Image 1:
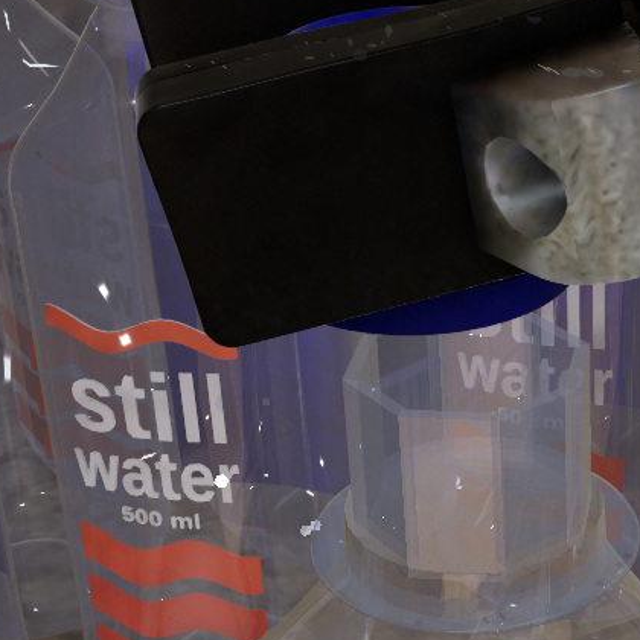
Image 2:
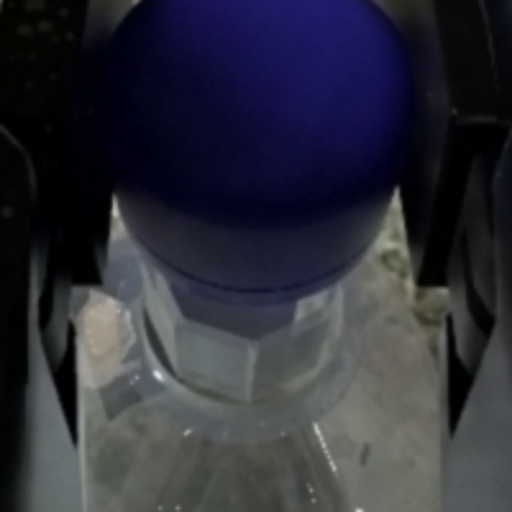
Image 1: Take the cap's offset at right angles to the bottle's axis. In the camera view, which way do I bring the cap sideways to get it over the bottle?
To the right
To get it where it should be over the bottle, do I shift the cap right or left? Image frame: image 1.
right
